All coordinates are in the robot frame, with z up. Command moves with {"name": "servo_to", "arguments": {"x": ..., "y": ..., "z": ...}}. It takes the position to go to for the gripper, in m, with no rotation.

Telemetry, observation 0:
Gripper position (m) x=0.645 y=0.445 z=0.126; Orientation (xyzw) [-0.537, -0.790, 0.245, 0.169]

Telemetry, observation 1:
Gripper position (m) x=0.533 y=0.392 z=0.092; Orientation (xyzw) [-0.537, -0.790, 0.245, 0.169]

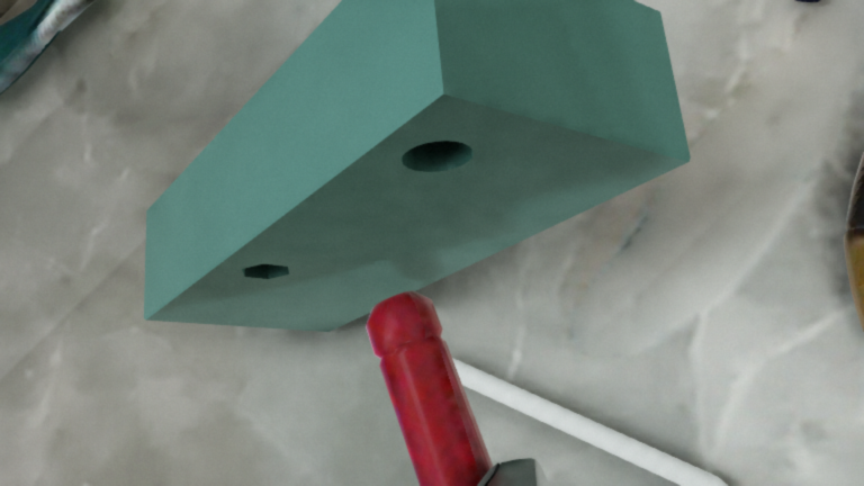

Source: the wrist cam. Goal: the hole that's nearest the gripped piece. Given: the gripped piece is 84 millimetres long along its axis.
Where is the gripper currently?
x=0.533 y=0.392 z=0.092

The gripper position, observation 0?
x=0.645 y=0.445 z=0.126
